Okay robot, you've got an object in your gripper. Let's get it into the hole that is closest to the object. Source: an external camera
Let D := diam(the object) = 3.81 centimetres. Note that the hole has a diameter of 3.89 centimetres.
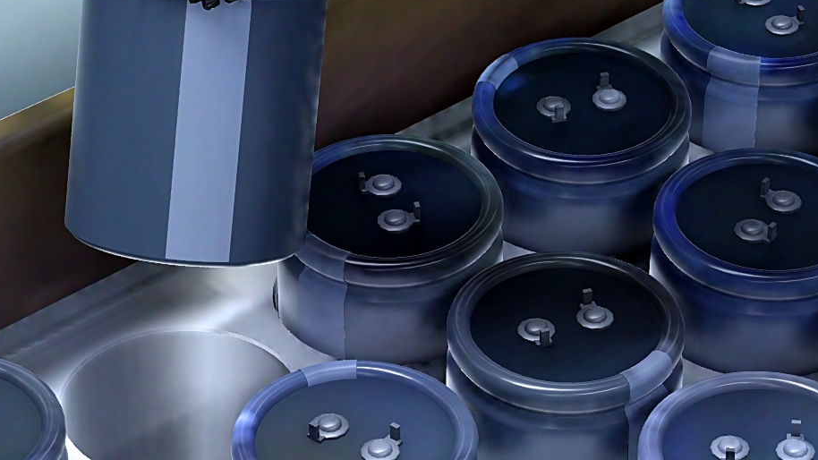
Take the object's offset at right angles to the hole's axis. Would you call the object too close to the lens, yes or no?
Yes
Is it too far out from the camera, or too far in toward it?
Too far in toward the camera, 0.7 mm.
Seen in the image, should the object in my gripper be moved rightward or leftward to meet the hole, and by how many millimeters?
Leftward, 2.0 mm
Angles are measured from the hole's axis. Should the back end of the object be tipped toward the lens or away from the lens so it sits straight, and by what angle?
Toward the lens, 23°
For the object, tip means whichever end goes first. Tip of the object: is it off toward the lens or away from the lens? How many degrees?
Toward the lens, 23°
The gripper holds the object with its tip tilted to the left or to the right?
The tip is tilted to the left.
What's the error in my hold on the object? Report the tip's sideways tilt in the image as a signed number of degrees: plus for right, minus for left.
-8°
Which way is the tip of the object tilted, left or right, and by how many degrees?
Left, 8 degrees
